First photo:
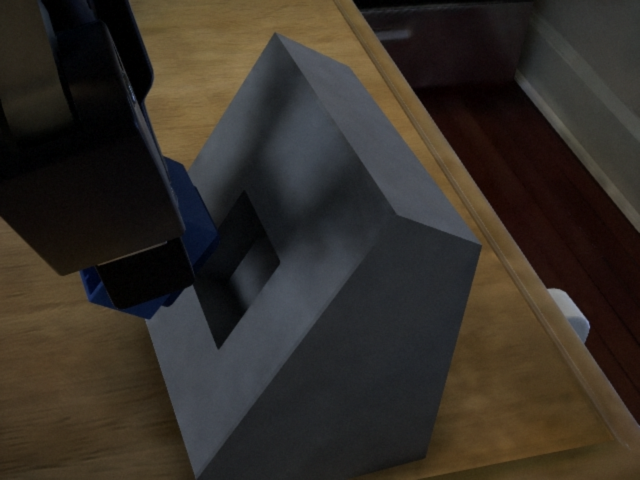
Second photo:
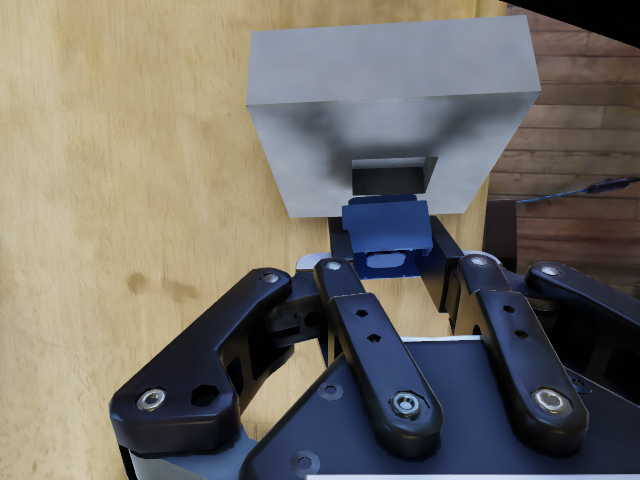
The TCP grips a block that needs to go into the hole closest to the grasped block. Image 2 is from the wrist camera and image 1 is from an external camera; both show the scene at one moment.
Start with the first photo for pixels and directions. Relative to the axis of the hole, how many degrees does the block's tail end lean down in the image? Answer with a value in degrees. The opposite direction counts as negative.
-4
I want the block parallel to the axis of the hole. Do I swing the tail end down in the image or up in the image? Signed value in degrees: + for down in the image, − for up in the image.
4
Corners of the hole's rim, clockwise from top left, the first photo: (244, 188), (281, 262), (218, 350), (188, 273)
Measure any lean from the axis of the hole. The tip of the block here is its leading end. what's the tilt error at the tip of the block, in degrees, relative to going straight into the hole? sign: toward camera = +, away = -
-5°
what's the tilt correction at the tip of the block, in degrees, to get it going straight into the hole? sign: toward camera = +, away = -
+5°
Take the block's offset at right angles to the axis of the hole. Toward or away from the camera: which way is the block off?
Away from the camera
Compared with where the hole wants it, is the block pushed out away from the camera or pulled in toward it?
Pushed out
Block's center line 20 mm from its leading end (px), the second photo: (385, 256)
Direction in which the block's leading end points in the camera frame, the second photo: [-0.02, -0.91, 0.42]
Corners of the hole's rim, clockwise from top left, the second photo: (352, 159), (438, 156), (425, 193), (352, 195)
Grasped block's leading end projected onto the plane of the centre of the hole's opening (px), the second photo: (379, 179)
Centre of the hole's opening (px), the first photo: (231, 268)
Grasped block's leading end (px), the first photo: (181, 245)
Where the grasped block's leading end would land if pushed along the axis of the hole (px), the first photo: (225, 258)
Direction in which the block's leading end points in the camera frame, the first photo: [0.70, 0.29, 0.65]
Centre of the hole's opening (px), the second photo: (391, 178)
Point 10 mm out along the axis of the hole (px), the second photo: (392, 199)
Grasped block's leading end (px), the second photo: (381, 211)
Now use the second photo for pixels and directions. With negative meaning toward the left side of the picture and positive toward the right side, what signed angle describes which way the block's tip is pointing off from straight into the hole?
-3°
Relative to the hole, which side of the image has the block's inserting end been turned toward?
Left
